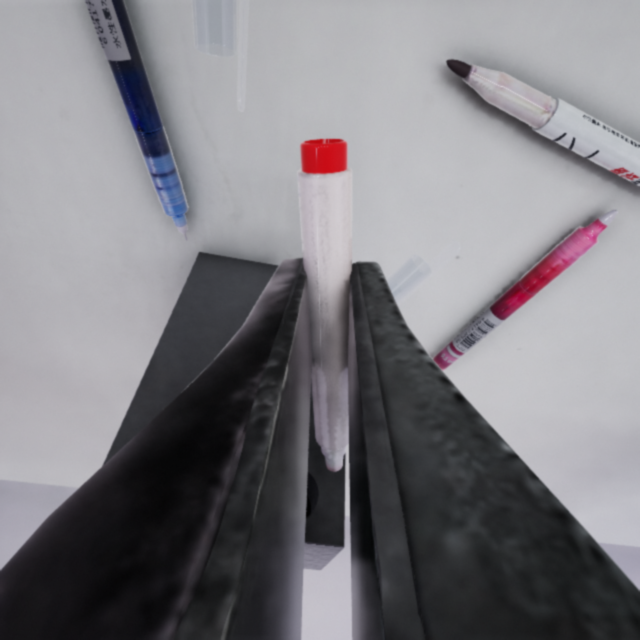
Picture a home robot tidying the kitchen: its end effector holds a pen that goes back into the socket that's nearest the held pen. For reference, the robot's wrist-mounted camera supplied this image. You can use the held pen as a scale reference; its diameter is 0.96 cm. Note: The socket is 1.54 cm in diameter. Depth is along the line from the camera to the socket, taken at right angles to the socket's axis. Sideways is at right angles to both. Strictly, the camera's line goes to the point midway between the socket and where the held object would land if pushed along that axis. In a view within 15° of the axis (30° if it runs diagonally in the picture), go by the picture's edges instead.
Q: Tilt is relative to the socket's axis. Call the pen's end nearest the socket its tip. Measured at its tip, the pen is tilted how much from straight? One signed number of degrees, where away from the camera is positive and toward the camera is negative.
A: -10.7°

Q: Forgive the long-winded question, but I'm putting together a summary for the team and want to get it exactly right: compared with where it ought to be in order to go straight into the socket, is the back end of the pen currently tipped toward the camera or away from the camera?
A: Away

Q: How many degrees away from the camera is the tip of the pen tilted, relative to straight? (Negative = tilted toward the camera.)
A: -10.7°

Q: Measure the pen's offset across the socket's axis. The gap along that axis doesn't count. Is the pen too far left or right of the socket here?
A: right

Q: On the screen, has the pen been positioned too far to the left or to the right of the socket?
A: It has been positioned too far to the right.

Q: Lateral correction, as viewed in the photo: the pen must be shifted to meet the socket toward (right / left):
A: Left

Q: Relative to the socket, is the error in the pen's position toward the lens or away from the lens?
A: Away from the lens

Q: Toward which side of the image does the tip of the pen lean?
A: Right
